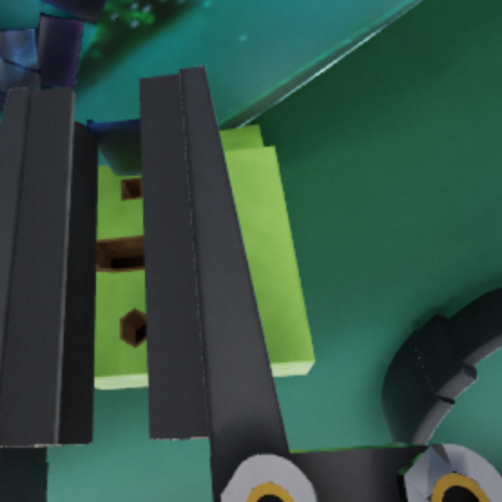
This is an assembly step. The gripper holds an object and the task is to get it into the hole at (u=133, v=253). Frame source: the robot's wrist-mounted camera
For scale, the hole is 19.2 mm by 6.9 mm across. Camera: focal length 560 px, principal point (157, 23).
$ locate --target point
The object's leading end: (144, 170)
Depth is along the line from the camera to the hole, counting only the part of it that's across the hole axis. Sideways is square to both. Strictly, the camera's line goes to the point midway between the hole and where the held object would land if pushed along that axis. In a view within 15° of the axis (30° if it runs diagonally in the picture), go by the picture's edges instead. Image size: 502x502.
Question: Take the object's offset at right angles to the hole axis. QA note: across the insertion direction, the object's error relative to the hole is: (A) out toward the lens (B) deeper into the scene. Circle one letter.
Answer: B

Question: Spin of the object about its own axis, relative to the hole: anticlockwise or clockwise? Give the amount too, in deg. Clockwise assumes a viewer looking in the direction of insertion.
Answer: 0 deg

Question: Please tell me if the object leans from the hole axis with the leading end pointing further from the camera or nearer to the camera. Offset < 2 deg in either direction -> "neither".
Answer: neither
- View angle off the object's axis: 23 deg
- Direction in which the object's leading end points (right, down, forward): [0.15, 0.58, 0.80]
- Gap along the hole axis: 15 mm
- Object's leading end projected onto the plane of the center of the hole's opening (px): (154, 191)
